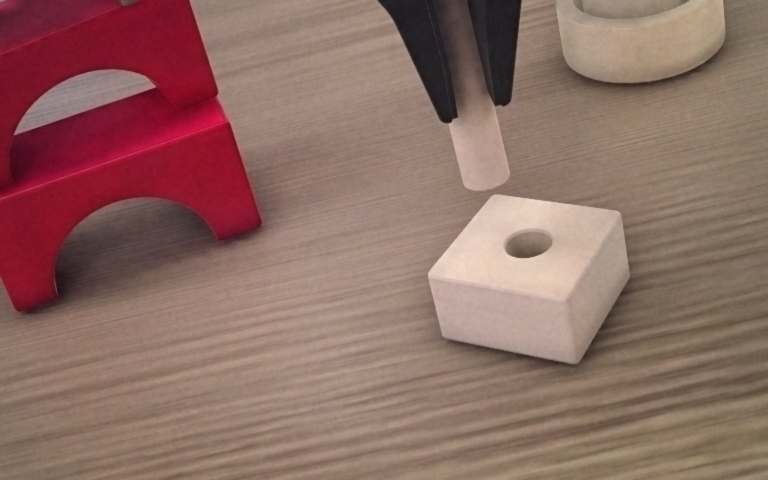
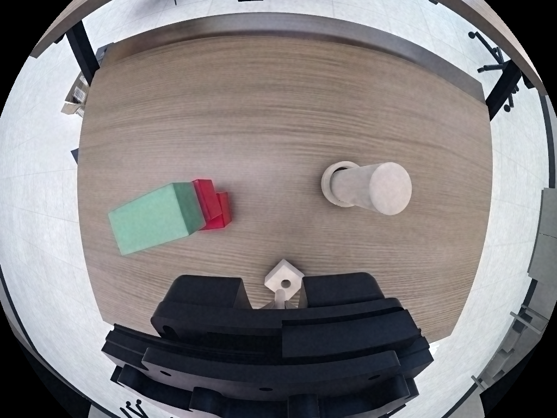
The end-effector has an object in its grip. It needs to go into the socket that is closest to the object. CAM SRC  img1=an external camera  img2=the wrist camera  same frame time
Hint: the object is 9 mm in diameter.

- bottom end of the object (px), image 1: [486, 180]
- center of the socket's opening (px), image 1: [528, 241]
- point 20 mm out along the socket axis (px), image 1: [511, 156]
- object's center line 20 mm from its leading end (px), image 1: [464, 84]
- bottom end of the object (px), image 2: [280, 293]
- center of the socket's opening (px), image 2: [285, 284]
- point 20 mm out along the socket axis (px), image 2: [286, 294]
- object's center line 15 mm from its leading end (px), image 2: [280, 300]
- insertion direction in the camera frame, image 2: [0.00, -0.13, 0.99]
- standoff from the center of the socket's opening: 16.6 mm
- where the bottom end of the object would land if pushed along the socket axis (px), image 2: [280, 284]
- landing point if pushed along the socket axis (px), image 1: [501, 250]
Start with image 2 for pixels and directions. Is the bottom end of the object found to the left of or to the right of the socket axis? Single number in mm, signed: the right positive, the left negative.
-5.5
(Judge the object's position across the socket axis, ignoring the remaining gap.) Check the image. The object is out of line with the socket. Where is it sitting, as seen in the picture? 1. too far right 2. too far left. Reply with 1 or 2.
2
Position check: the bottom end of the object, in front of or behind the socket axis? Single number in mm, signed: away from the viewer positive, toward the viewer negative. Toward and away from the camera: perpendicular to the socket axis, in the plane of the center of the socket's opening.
0.0
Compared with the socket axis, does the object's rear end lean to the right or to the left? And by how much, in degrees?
0.7° left
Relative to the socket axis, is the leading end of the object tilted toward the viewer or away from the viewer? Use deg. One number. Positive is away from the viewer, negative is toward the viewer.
+6.5
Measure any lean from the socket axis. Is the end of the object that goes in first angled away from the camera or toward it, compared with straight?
away
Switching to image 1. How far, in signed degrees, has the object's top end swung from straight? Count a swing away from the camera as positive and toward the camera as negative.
+6.2°
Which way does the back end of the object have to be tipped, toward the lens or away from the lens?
Toward the lens
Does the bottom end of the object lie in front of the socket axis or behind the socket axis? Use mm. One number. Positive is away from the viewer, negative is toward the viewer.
-1.1
